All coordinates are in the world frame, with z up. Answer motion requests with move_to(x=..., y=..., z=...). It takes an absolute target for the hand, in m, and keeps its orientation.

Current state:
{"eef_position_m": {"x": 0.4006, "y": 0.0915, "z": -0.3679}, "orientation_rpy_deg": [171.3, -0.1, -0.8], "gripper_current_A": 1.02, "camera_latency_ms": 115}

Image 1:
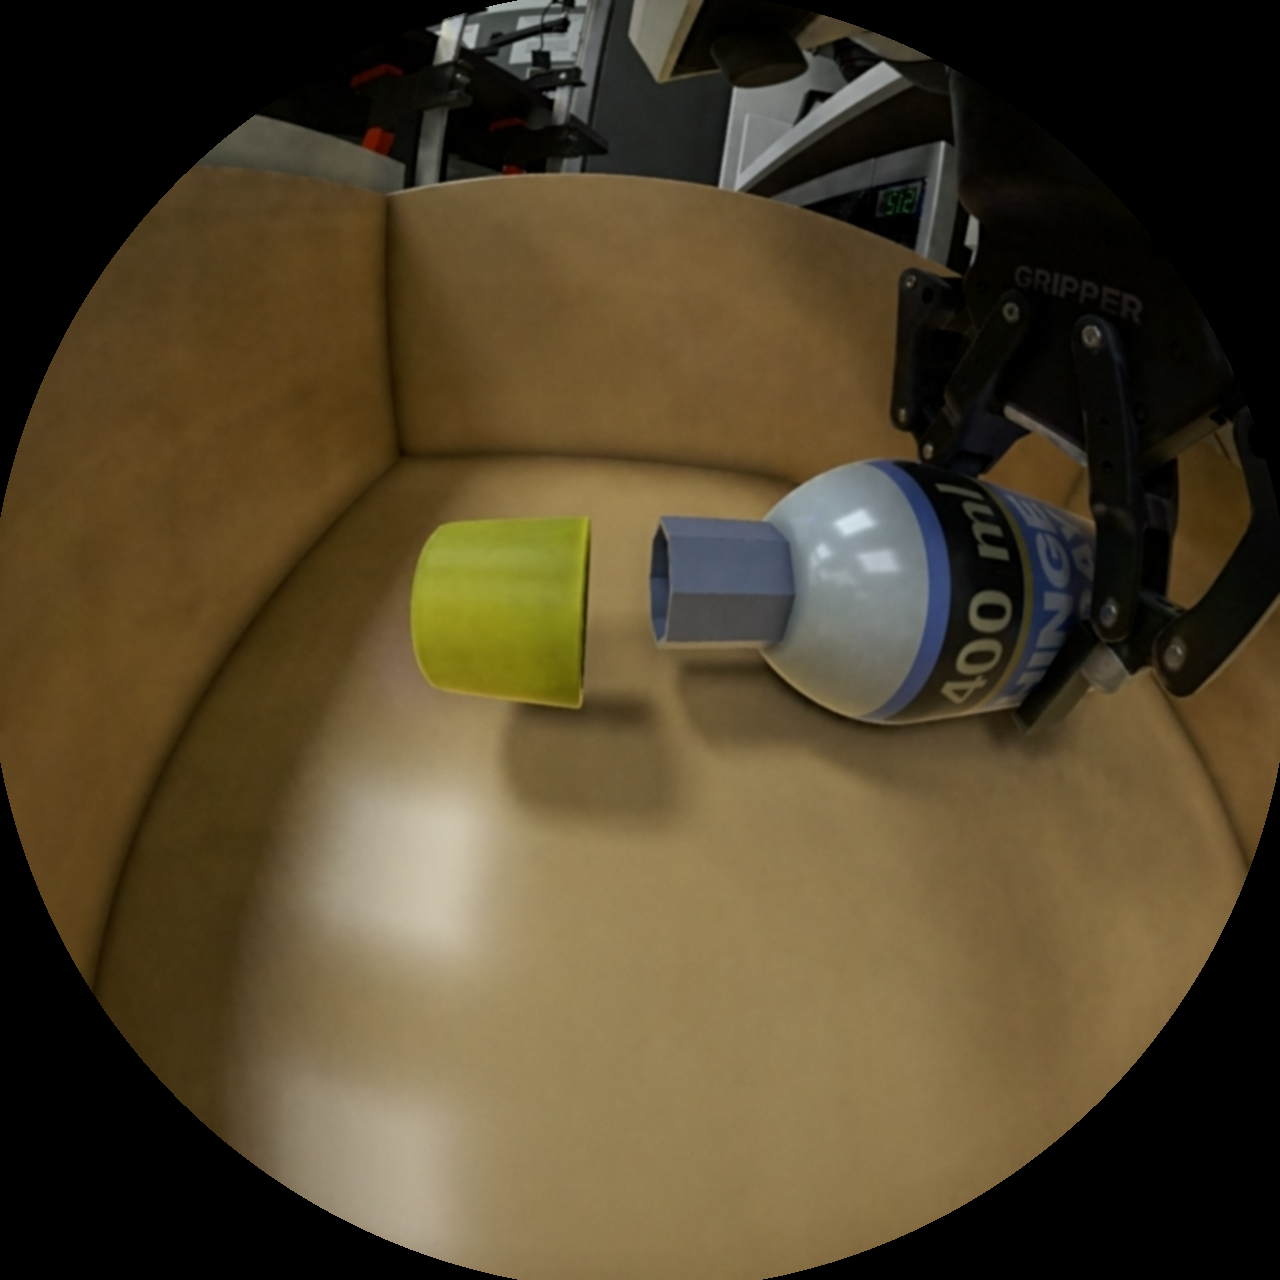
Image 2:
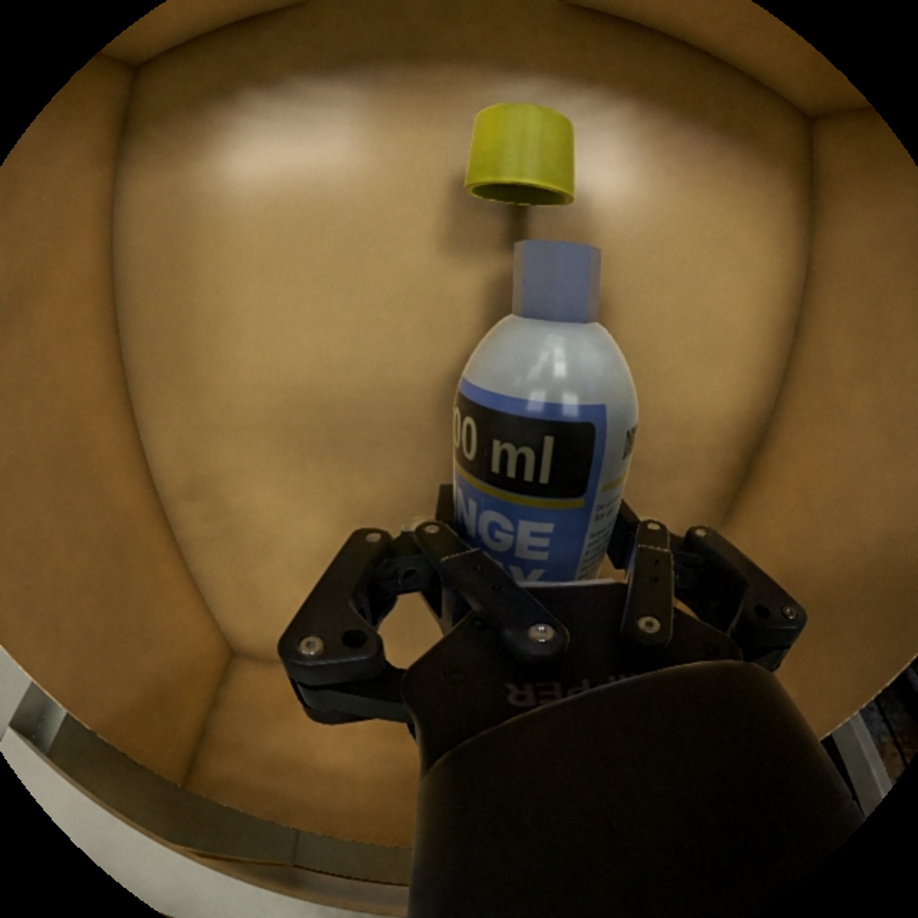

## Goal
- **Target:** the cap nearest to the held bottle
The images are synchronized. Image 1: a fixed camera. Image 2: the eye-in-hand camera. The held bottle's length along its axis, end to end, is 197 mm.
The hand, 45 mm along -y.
move_to(x=0.4006, y=0.0465, z=-0.3679)
